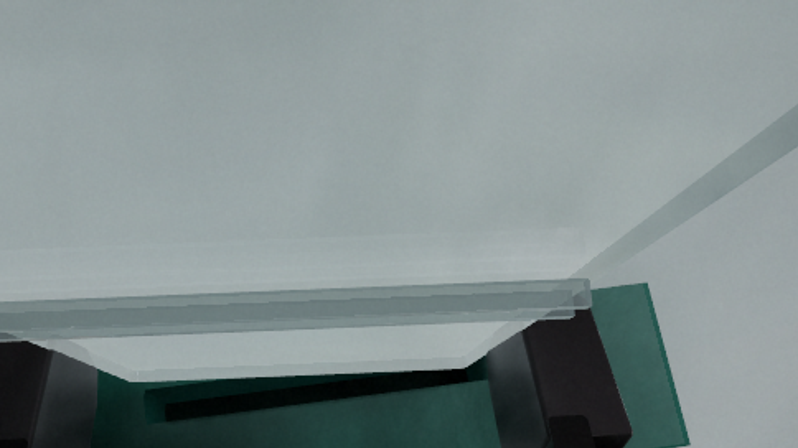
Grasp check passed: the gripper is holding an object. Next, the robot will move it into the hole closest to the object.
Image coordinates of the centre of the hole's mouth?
(317, 384)
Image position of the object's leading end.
(298, 369)
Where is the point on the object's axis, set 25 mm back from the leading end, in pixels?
(290, 344)
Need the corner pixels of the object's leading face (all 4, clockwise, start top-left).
(131, 370), (464, 357), (465, 368), (131, 382)
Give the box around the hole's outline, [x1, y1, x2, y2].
[143, 345, 490, 424]
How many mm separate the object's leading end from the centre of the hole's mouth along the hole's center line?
Can't tell exactly when looking along the axis: roughly 0 to 9 mm. A look from the side would settle it.
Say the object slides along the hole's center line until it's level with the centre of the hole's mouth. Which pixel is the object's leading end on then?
(299, 375)
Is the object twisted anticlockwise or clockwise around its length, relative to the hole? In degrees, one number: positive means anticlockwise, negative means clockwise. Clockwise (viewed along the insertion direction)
-5.2
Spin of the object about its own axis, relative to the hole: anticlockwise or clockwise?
Clockwise
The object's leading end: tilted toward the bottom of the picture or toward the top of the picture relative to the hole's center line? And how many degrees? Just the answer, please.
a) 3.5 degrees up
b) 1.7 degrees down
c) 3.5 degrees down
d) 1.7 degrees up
a
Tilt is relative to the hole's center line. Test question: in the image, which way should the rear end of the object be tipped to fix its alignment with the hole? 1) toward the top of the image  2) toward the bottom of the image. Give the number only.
1
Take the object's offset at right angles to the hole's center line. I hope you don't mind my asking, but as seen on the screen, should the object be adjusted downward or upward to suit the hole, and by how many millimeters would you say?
Downward, 1.5 mm
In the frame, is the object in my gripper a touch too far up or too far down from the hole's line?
up
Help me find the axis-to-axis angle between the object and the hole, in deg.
3.5
